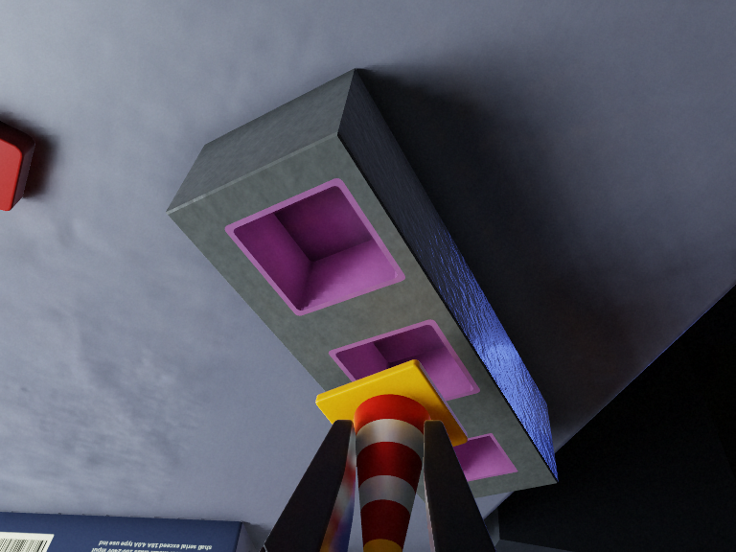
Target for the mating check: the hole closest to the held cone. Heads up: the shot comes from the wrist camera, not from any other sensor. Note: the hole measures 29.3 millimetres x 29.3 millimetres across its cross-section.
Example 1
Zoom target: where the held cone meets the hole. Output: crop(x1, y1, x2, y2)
crop(210, 132, 630, 552)
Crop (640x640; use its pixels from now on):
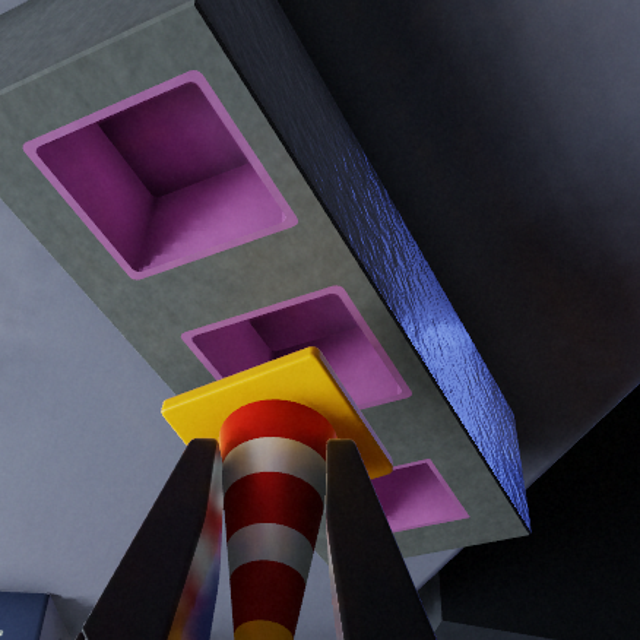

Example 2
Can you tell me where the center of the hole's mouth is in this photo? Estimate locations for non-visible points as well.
[298, 365]

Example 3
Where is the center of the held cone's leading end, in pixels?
[278, 431]

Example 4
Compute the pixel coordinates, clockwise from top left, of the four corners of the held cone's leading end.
[160, 400], [316, 342], [395, 461], [246, 507]

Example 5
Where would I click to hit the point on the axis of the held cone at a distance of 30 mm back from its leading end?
[266, 593]

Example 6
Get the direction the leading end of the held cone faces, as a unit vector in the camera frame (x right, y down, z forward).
[0.09, -0.55, 0.83]

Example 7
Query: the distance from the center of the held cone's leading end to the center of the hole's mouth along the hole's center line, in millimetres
20.2 mm

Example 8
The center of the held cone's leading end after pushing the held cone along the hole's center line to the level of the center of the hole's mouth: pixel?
[286, 337]

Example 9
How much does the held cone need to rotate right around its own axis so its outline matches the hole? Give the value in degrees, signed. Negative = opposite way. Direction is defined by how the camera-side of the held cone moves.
1

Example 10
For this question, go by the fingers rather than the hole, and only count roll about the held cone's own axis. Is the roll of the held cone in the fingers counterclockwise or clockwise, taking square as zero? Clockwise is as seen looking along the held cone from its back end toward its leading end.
Counterclockwise

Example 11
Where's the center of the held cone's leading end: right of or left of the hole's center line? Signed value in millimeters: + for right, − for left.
-2.5

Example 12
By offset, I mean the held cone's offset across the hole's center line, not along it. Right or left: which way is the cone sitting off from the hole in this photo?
left

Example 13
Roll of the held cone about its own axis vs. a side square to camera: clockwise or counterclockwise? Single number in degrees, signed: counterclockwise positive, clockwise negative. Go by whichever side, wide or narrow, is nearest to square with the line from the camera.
32

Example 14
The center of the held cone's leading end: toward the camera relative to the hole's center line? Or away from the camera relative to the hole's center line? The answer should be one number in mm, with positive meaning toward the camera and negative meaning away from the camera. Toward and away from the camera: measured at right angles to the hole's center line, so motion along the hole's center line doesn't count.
7.5

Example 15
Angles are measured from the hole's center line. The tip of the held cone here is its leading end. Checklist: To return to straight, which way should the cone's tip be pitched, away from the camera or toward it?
The tip should be pitched 8° toward the camera.

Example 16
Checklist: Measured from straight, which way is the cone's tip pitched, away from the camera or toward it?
The tip is pitched 8° away from the camera.
